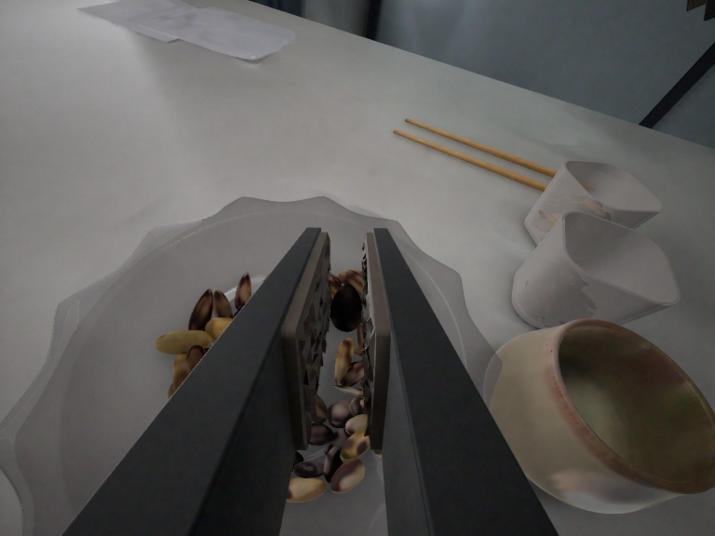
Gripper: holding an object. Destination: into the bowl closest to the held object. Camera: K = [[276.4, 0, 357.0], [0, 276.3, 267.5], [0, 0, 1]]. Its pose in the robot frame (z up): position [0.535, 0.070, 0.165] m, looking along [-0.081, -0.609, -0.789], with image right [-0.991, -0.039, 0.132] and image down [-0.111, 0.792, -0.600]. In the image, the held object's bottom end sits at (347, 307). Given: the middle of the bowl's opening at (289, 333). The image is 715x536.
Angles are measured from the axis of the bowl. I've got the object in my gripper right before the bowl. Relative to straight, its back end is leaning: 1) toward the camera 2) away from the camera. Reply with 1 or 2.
1
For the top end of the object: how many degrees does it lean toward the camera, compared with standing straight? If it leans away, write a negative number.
+24°
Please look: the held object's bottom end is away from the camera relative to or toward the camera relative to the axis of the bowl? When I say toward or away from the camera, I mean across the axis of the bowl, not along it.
Toward
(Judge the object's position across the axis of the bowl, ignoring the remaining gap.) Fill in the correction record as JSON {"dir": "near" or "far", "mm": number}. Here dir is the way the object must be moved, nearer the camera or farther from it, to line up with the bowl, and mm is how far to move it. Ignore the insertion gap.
{"dir": "far", "mm": 7}
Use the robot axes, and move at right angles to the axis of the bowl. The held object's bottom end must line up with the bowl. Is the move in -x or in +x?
+x
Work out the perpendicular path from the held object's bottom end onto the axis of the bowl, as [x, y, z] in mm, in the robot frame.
[20.8, -4.9, 0.0]
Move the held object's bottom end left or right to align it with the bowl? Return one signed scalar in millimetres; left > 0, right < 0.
20
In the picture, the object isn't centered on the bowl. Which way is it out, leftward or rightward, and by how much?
Rightward, 20 mm
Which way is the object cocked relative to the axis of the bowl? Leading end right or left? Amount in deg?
Right, 5°
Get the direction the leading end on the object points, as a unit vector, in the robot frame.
[-0.03, -0.41, -0.91]
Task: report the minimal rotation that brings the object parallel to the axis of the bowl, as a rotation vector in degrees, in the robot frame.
[24, -2, 0]
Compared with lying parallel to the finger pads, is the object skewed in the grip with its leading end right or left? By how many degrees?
Unclear from this view: somewhere between 21° left and 7° right. A closer look or another angle would help.
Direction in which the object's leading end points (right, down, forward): [-0.07, 0.23, 0.97]
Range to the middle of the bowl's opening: 12.2 cm
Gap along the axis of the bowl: 35 mm
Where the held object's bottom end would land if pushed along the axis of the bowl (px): (338, 349)
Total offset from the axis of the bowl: 21 mm
